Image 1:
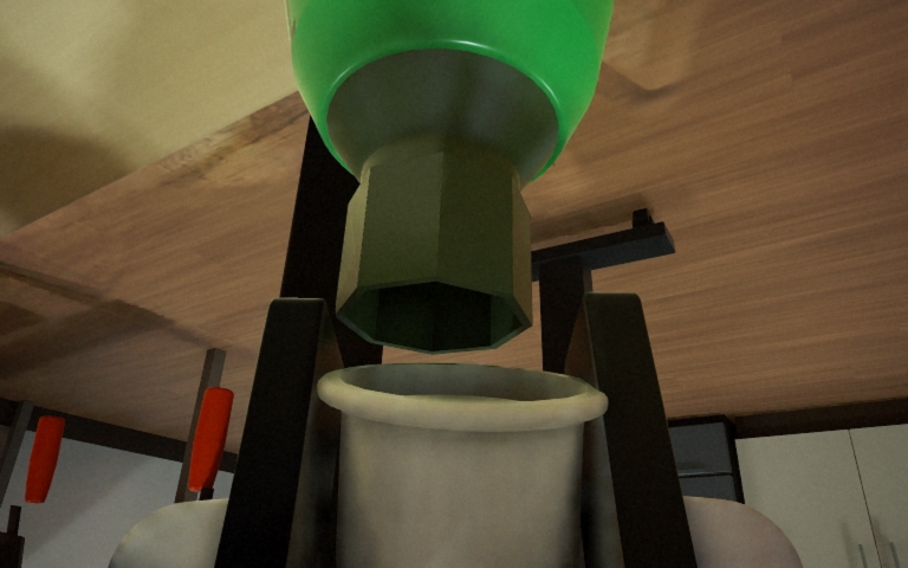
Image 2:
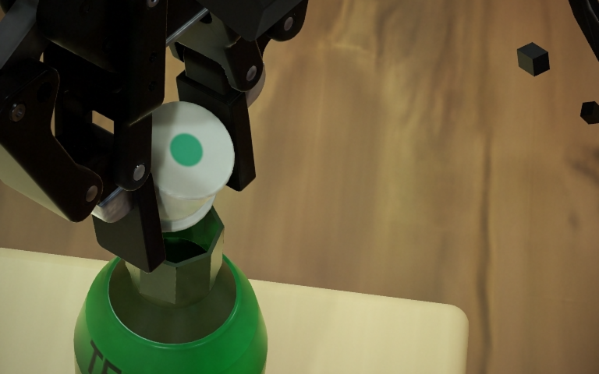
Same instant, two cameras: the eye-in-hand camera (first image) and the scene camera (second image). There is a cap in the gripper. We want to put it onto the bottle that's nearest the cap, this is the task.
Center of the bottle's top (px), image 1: x=434, y=320
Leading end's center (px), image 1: x=463, y=379
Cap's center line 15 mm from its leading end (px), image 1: x=458, y=499
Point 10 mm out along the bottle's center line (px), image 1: x=430, y=386
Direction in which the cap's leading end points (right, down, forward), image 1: [0.04, -1.00, 0.01]
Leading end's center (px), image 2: x=159, y=174
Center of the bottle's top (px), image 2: x=174, y=226
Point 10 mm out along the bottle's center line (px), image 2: x=175, y=207
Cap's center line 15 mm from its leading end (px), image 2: x=176, y=159
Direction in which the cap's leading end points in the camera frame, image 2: [-0.39, 0.29, 0.87]
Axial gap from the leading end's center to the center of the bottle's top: 12 mm
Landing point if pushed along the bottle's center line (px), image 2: x=158, y=198
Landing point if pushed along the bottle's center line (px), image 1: x=466, y=291

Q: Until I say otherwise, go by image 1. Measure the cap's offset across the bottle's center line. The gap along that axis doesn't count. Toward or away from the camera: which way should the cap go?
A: Away from the camera

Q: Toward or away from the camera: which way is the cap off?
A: Toward the camera

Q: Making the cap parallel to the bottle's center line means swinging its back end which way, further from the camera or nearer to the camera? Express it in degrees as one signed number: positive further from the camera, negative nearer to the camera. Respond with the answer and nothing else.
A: -26

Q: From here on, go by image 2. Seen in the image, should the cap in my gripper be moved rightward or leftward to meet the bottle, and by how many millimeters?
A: Rightward, 5 mm

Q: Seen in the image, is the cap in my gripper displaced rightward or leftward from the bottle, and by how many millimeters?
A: Leftward, 5 mm
